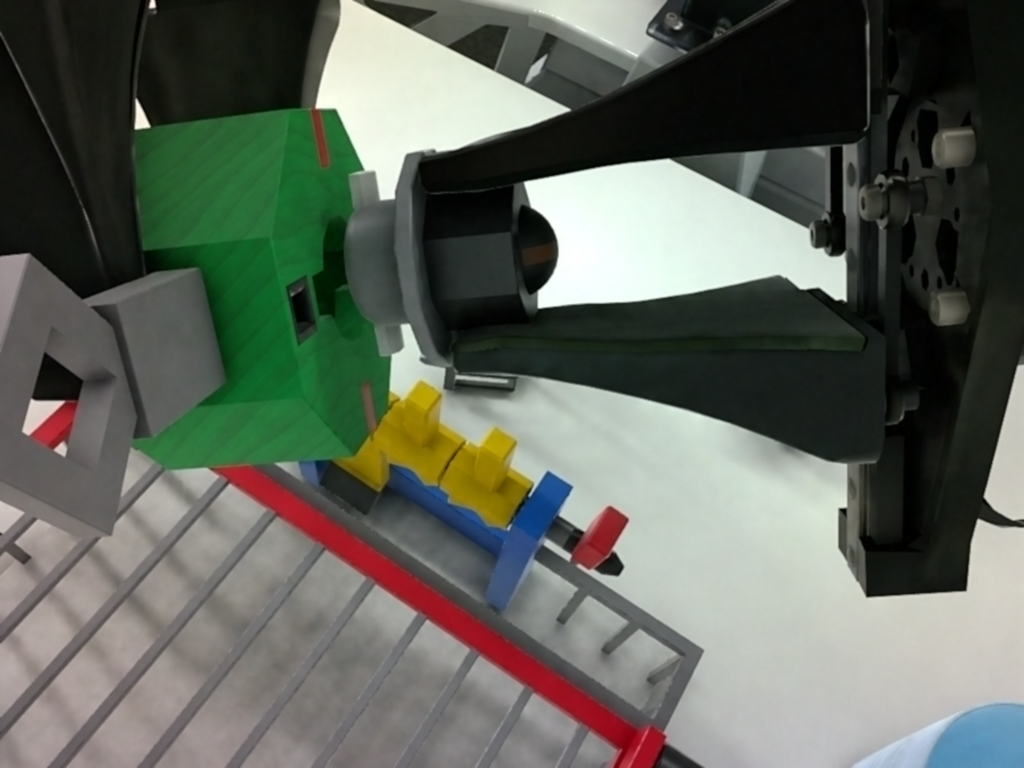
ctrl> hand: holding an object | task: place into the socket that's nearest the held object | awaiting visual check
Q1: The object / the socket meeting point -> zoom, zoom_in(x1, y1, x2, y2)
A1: zoom_in(220, 0, 670, 450)
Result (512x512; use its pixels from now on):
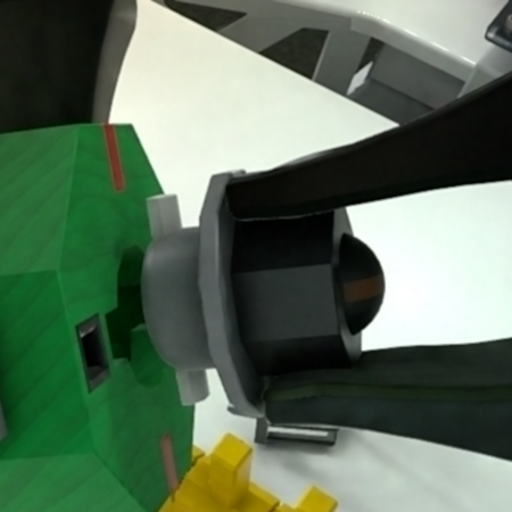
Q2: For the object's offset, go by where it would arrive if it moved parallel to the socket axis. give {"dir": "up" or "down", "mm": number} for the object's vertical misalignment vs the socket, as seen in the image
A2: {"dir": "up", "mm": 2}
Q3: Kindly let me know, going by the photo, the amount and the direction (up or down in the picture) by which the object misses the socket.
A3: Up, 2 mm
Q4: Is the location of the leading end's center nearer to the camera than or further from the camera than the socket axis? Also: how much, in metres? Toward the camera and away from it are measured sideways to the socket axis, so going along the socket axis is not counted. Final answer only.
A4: nearer, 0.005 m
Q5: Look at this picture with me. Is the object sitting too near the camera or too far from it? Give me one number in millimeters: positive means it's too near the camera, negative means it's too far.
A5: +5 mm
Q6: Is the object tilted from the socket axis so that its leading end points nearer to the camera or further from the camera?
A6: further
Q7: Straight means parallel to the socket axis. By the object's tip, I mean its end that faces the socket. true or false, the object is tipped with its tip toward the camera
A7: false
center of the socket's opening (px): x=142, y=317
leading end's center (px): x=164, y=302
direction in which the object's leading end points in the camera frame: [-0.98, 0.06, 0.19]
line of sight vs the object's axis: 69.8°
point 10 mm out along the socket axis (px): x=197, y=312
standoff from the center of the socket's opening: 0.006 m
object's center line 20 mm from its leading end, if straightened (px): x=279, y=290
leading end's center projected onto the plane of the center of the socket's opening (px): x=132, y=305
